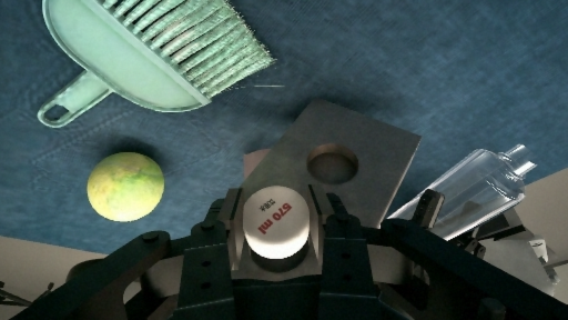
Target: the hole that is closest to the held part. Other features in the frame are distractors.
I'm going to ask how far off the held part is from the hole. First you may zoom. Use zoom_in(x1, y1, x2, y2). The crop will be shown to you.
zoom_in(200, 150, 370, 320)
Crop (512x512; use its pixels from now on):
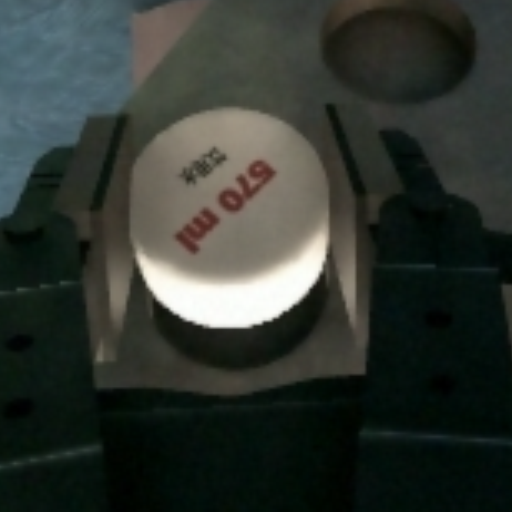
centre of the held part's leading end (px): [232, 238]
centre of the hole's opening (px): [237, 278]
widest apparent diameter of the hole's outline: 185 px
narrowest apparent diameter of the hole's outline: 173 px
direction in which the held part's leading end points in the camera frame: [0.05, 0.61, 0.79]
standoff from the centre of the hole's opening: 30.3 mm
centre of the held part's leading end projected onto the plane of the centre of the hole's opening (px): [243, 307]
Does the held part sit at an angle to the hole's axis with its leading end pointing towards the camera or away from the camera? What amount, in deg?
0°
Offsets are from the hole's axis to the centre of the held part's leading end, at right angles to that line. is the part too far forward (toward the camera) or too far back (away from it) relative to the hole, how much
too far forward, 6.0 mm
